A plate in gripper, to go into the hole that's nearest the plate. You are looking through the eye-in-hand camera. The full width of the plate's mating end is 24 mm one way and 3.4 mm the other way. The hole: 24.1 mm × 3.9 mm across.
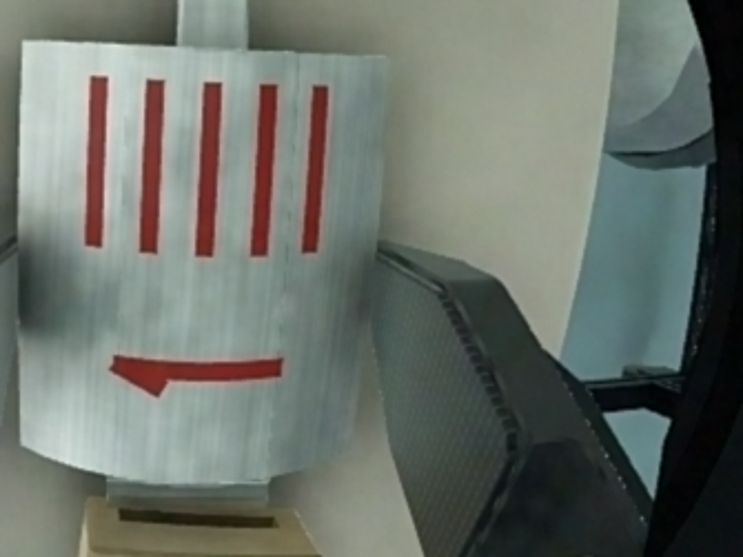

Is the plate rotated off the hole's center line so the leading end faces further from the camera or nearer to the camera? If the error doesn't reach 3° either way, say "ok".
further
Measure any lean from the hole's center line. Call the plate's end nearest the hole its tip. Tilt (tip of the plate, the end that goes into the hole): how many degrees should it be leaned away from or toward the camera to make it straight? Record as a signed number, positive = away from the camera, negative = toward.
-8°
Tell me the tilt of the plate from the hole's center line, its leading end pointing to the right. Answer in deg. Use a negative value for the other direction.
5
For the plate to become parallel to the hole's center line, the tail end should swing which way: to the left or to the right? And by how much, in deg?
5° right
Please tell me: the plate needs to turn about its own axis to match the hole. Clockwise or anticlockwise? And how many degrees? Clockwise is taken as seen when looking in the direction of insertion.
4° anticlockwise
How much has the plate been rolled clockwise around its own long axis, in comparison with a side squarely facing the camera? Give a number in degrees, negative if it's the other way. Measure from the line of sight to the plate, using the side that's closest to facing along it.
-5
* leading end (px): (186, 505)
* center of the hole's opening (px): (199, 520)
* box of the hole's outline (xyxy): [119, 508, 278, 528]
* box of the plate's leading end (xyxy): [106, 496, 266, 510]
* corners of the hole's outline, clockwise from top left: (119, 508), (272, 516), (278, 528), (121, 520)
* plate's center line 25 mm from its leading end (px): (195, 361)
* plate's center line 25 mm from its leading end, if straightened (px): (212, 355)
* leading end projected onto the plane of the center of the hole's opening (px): (184, 516)
